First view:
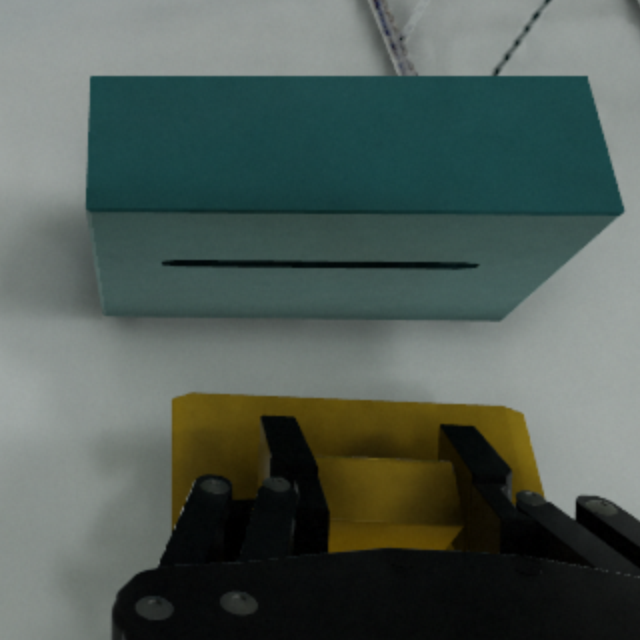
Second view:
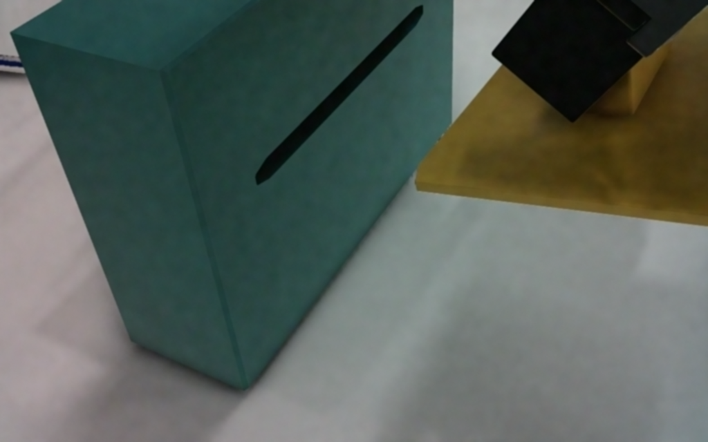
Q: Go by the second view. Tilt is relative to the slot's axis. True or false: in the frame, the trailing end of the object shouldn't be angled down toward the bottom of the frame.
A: False
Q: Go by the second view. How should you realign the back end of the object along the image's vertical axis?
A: Tilt it down
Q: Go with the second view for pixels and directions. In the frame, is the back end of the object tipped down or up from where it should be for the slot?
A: up
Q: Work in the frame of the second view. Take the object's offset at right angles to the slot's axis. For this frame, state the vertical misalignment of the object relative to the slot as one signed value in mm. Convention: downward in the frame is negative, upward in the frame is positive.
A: +6.4 mm
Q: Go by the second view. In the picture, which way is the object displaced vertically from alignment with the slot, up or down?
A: Up
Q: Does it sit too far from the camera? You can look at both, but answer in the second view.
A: No.
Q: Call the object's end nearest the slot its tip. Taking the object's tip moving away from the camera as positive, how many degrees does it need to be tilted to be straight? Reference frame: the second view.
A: -8°
